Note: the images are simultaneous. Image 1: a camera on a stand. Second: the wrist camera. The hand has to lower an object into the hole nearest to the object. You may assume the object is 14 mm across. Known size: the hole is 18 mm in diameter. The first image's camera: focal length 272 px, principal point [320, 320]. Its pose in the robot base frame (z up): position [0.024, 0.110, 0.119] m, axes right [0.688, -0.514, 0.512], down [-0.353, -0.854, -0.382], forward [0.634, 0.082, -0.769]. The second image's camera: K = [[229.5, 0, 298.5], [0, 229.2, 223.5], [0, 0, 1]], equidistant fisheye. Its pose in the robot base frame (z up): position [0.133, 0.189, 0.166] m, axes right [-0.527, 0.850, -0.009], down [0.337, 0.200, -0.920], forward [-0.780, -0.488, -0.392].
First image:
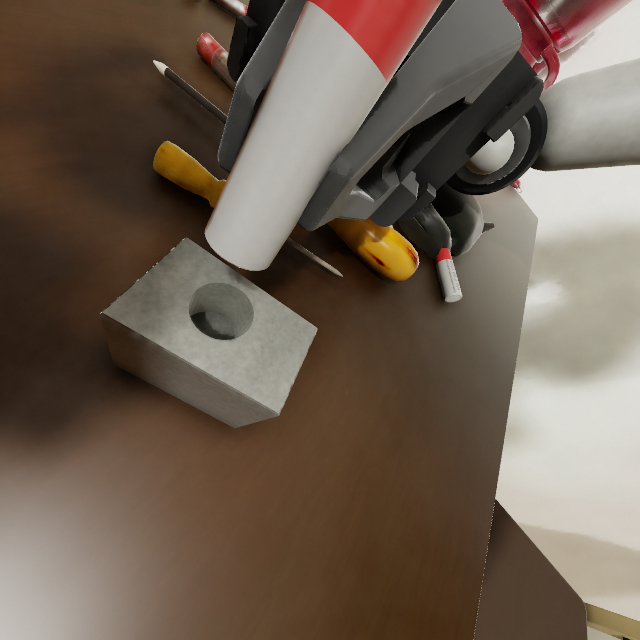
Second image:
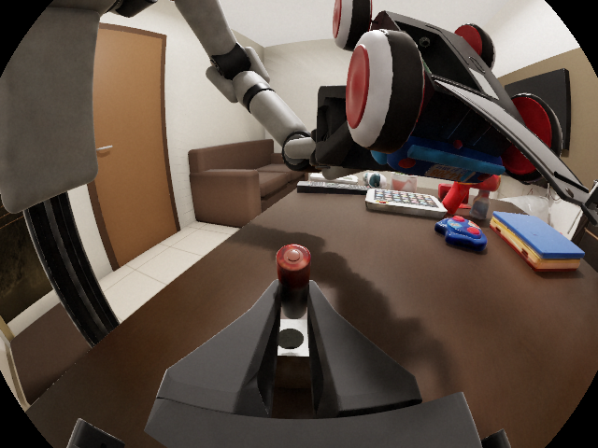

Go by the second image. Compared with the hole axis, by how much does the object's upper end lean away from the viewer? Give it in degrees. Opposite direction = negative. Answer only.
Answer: -21.0
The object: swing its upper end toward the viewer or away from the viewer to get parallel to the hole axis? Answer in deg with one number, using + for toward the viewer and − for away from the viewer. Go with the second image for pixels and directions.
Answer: -21.0
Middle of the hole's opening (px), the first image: [223, 310]
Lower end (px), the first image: [238, 248]
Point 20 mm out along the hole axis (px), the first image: [243, 274]
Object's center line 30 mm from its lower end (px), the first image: [322, 94]
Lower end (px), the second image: [294, 308]
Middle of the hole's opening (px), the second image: [289, 338]
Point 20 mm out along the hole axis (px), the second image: [288, 317]
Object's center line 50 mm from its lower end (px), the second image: [293, 255]
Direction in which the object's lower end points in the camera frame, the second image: [-0.01, 0.72, 0.69]
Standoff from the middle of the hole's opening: 27.2 mm
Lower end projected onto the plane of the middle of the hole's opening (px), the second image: [295, 337]
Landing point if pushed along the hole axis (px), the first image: [211, 304]
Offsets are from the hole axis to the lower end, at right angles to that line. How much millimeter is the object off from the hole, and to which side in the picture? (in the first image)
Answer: 3.5 mm to the left
